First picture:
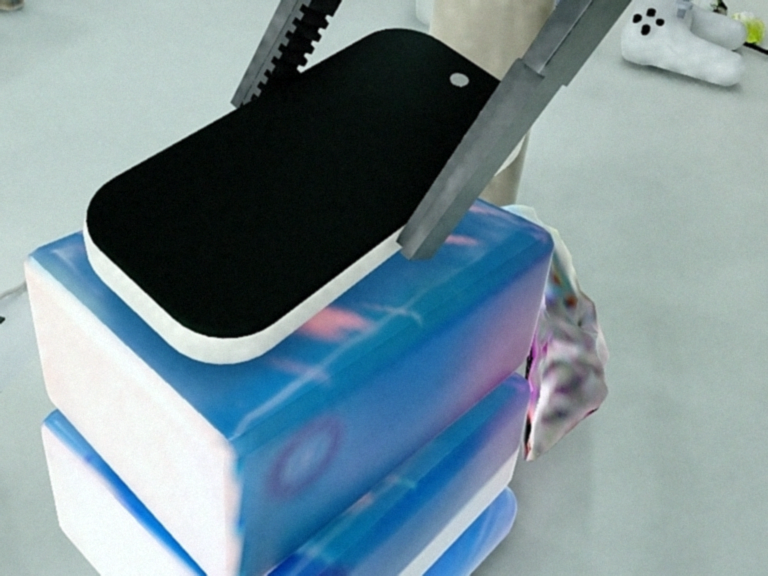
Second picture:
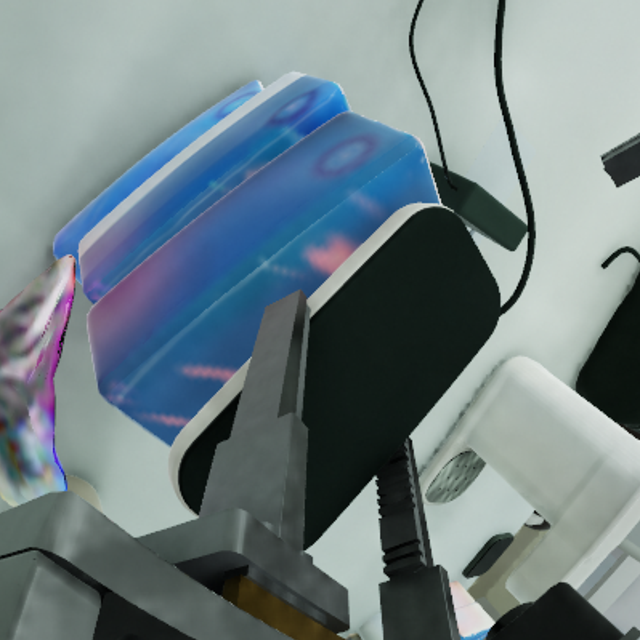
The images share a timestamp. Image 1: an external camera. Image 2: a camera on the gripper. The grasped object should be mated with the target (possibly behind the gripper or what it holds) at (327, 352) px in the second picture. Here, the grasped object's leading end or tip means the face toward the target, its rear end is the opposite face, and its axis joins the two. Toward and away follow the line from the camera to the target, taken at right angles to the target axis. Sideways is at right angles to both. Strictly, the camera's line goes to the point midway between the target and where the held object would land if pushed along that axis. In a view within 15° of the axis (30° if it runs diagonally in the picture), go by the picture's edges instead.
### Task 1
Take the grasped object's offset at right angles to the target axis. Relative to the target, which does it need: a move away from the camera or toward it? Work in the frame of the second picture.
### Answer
away

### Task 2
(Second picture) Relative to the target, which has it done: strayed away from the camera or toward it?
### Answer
toward

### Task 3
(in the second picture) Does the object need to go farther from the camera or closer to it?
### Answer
Farther from the camera, by 7.5 mm.

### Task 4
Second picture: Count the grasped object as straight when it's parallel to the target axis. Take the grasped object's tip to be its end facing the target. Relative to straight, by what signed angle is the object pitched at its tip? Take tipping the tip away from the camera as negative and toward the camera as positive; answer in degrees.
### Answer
-14°

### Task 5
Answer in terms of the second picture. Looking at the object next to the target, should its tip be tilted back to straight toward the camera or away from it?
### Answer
Its tip should be tilted back toward the camera.

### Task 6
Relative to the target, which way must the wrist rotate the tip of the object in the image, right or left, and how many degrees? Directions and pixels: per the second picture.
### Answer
Right, 12 degrees

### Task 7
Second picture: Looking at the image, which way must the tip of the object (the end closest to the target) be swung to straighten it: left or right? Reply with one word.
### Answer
right

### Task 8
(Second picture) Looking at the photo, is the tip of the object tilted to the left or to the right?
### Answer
To the left.

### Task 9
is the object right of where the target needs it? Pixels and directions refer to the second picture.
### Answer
no

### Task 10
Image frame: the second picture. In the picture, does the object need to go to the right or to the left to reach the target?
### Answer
It needs to go to the right.
